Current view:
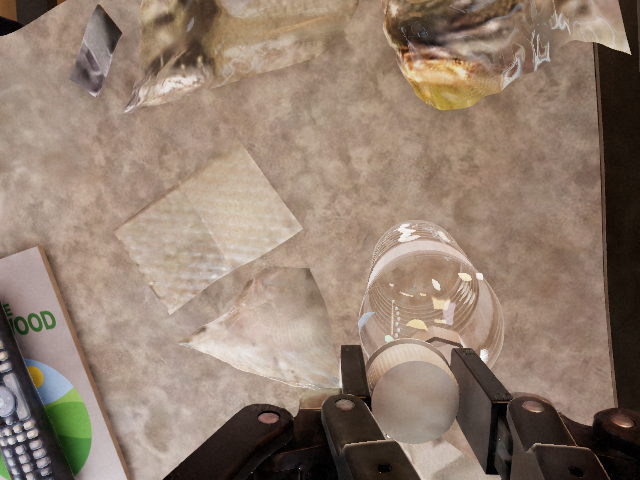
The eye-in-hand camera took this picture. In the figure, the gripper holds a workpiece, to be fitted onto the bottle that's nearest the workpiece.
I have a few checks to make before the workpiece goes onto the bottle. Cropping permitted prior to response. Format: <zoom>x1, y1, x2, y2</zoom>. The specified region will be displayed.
<zoom>250, 220, 510, 480</zoom>
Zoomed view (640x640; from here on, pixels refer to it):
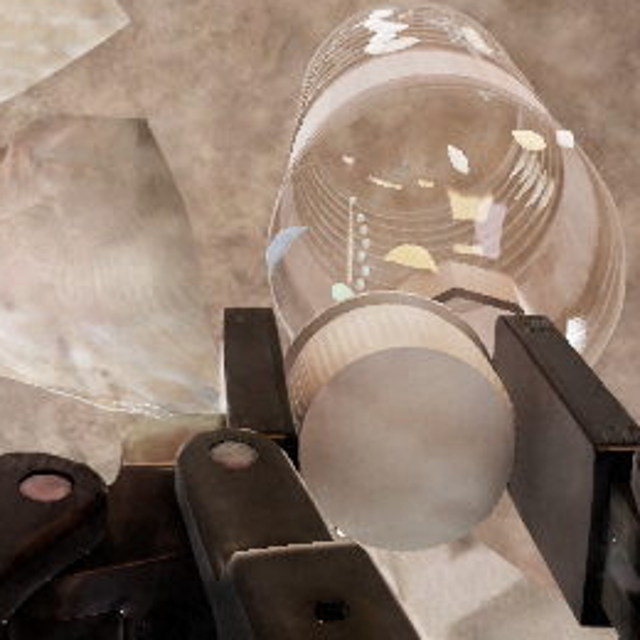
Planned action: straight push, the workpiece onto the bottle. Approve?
Not yet. Swing the workpiece's back end 9° left, pivoting on its leading end. Shift the workpiece 12 mm right and 3 mm to the far side. Then guide it straight on.
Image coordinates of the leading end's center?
(385, 398)
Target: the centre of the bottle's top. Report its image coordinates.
(465, 366)
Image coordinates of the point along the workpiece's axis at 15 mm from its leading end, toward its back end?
(406, 448)
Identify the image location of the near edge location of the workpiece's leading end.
(369, 290)
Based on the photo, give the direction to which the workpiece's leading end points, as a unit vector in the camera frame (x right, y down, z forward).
[0.00, -0.12, 0.99]
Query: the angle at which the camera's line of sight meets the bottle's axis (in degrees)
24°
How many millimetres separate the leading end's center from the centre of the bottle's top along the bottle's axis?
14 mm
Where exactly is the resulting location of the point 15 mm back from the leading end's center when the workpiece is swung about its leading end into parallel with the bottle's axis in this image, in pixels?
(387, 452)
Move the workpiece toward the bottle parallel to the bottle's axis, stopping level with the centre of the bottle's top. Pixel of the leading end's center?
(382, 357)
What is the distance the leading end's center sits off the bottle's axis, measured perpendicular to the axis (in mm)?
12 mm
